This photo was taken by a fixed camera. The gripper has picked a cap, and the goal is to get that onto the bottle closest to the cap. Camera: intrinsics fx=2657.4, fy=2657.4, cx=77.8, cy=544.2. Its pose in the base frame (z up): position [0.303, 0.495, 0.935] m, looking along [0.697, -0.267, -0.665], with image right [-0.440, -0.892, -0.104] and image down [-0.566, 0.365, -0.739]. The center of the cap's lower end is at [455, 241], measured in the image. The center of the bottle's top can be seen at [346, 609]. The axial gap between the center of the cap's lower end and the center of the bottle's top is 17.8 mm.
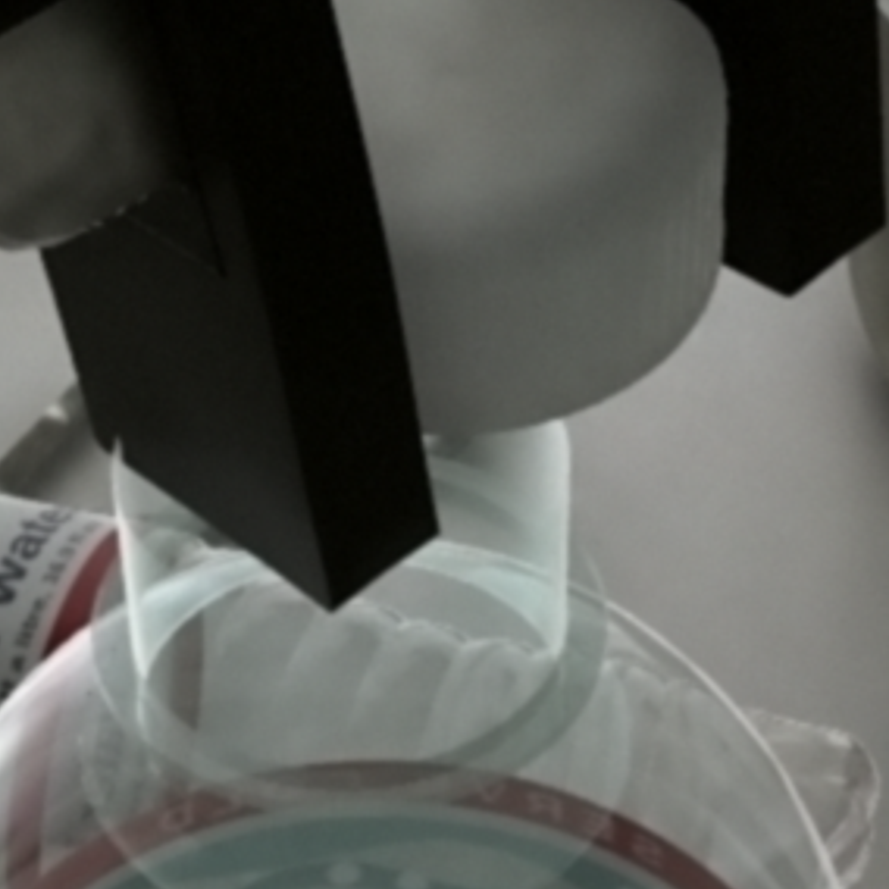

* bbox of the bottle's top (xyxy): [90, 444, 606, 800]
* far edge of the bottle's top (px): [345, 443]
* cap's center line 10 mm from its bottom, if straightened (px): [453, 80]
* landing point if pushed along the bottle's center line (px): [458, 493]
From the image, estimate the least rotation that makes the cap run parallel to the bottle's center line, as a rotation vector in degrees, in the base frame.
[5, 7, 0]
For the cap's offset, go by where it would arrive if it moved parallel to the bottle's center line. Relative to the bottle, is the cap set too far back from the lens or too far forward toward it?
Too far back from the lens, 9 mm.
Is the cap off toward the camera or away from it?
away
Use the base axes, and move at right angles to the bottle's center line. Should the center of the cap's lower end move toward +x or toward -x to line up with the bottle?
-x
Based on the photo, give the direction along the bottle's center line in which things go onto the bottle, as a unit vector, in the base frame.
[0.00, 0.00, -1.00]
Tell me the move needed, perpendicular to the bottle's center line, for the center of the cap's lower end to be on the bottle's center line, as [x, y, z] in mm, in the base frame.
[-4.9, 10.3, 0.0]
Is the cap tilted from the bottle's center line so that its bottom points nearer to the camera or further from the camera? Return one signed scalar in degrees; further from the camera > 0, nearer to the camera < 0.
8
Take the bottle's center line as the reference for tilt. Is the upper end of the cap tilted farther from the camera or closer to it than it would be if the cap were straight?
closer
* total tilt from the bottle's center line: 8°
